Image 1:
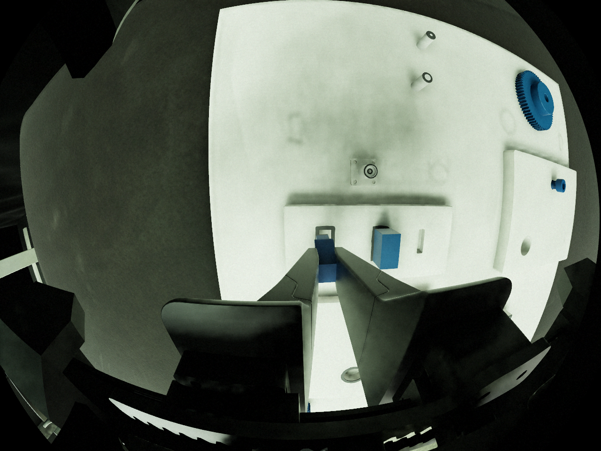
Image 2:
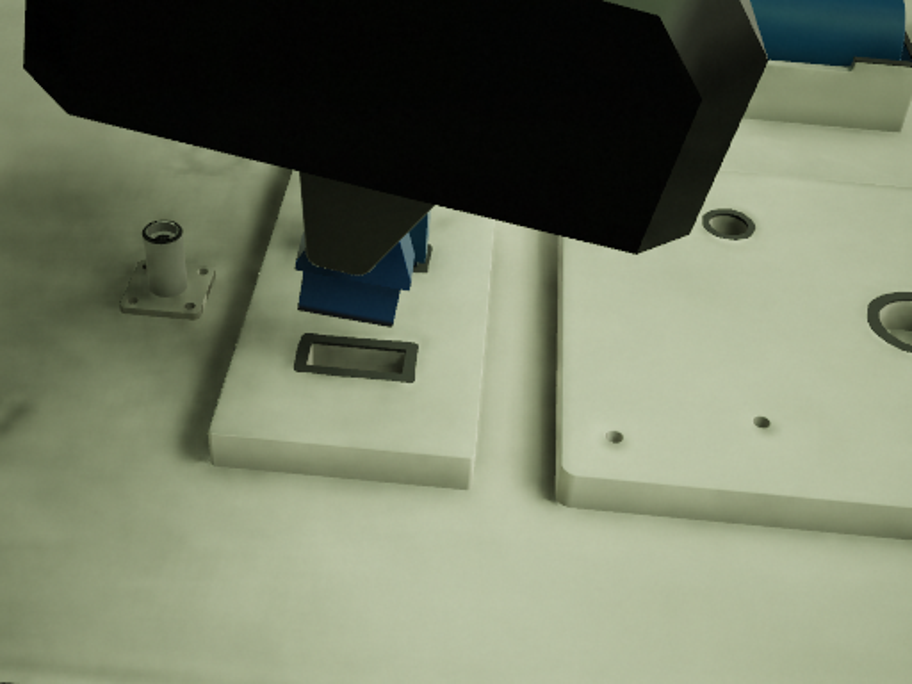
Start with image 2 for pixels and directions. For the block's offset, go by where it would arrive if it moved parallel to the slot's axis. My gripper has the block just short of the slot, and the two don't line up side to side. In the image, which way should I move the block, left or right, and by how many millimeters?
Right, 2.0 mm

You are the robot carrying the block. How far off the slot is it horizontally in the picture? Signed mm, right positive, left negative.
-2.0 mm

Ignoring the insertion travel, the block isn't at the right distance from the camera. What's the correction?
Move it farther from the camera.

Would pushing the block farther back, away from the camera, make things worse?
No

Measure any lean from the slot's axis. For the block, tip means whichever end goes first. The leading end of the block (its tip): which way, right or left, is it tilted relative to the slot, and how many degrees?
Left, 8°

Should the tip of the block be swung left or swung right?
It should be swung right.

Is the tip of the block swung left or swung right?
It's swung left.
